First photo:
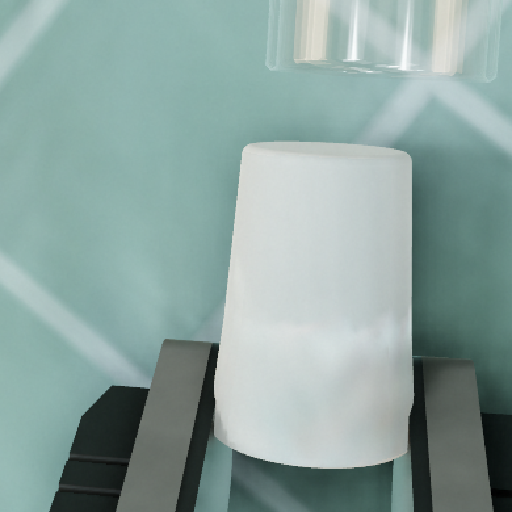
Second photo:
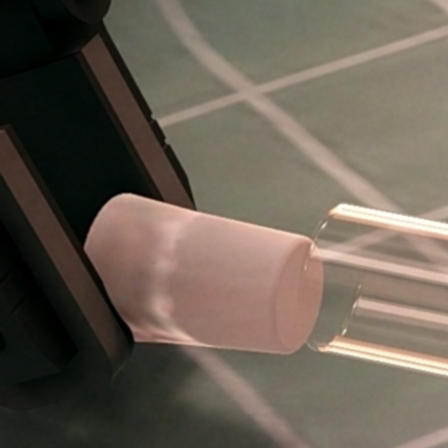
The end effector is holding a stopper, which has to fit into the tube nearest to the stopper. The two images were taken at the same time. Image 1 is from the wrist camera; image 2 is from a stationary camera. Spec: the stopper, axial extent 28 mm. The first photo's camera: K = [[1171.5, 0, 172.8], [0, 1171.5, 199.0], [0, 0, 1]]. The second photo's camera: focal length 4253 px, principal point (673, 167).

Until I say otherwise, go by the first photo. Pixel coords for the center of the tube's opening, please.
(378, 74)

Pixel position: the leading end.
(326, 147)

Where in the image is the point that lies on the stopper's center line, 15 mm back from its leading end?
(317, 303)

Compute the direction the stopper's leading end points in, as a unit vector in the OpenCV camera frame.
[0.04, -0.99, -0.13]

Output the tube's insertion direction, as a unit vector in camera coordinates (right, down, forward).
[0.06, -0.99, -0.09]

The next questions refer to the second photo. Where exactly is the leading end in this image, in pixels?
(299, 295)

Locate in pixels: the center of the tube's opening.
(330, 276)

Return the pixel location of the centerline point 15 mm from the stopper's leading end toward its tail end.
(198, 279)

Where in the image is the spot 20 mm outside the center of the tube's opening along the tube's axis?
(193, 248)

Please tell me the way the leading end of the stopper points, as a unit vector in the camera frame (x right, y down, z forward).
[0.93, 0.14, -0.33]

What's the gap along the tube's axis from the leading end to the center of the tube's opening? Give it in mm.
7 mm

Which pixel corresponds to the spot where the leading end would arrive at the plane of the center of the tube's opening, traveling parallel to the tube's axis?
(347, 305)

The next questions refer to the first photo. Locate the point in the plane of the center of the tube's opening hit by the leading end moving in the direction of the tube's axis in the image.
(331, 73)

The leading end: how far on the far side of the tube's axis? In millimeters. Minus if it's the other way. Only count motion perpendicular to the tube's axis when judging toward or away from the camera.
7

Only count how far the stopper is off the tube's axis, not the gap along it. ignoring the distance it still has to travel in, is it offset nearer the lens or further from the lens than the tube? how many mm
further from the lens, 7 mm

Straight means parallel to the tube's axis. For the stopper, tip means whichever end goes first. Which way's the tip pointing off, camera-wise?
Toward the camera.

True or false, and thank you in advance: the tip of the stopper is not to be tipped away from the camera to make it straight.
False

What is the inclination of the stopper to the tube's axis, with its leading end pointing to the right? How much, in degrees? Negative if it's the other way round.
-1

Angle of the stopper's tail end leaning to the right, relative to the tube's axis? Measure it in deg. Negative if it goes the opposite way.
1
